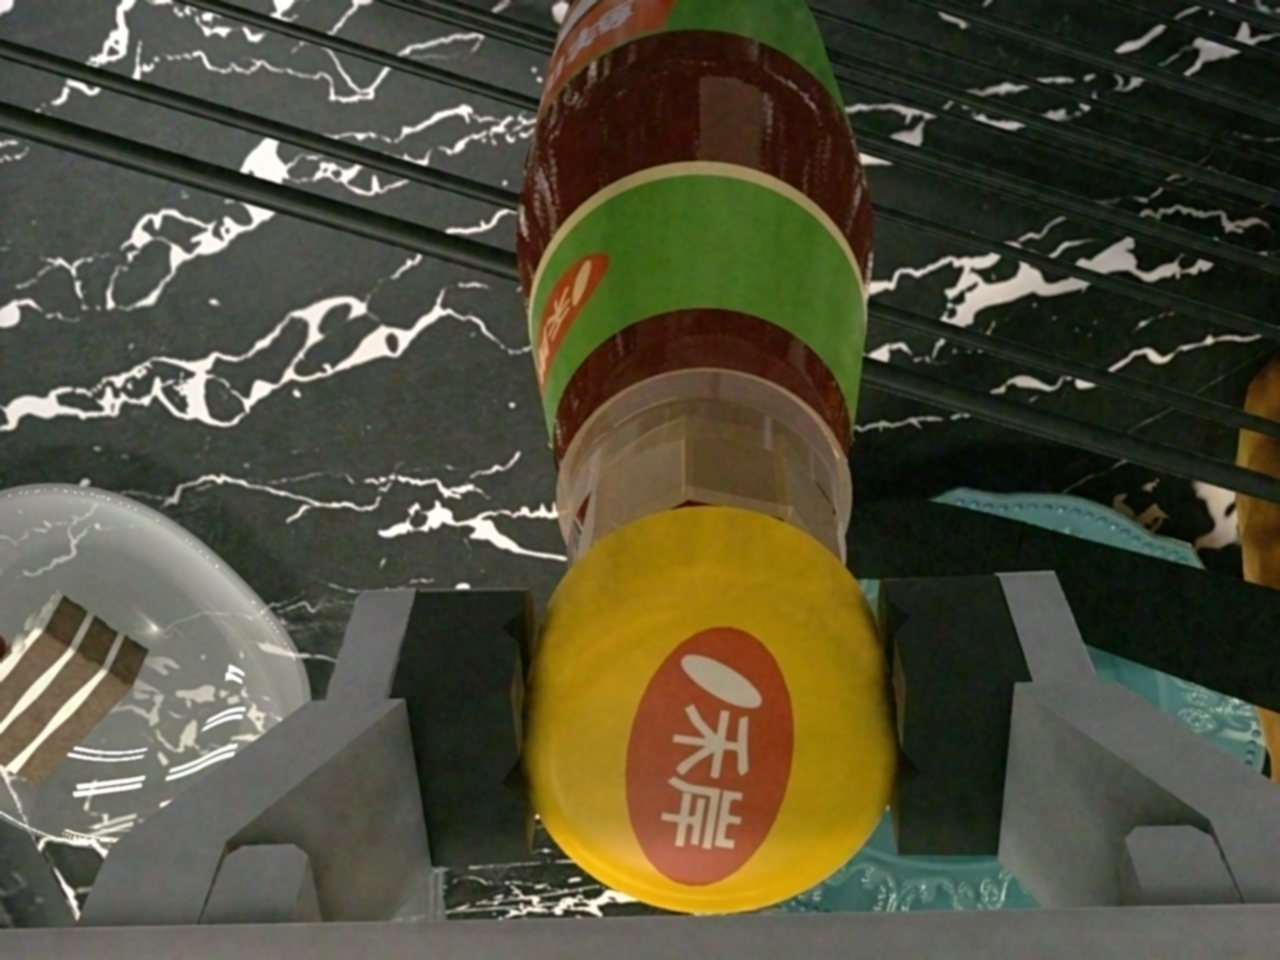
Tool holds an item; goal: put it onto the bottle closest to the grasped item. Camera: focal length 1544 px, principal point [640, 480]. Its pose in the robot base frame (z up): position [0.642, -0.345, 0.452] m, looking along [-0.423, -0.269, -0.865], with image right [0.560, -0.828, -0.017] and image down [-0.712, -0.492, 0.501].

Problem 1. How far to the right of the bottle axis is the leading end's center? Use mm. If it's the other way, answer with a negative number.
0
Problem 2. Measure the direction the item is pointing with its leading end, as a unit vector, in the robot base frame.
[-0.16, -0.13, -0.98]
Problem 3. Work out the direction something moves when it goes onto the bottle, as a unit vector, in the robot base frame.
[0.00, 0.00, -1.00]
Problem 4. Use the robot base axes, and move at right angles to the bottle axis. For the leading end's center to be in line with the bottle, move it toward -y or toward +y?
+y
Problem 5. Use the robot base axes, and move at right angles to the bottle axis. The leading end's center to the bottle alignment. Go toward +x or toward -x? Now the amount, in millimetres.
2 mm +x
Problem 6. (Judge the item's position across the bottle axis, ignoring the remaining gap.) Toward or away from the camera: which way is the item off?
Away from the camera
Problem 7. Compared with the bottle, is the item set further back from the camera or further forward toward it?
Further back
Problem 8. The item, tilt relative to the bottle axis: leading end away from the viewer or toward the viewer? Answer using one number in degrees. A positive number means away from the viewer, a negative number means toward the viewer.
12
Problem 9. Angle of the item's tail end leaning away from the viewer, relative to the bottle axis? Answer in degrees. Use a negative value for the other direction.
-12
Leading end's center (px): [707, 668]
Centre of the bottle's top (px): [707, 603]
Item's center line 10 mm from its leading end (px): [708, 719]
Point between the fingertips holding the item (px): [706, 635]
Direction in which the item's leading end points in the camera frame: [0.03, -0.31, 0.95]
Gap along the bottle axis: 7 mm
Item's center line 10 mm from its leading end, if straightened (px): [710, 740]
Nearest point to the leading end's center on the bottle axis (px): [709, 650]
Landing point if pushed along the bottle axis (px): [706, 620]
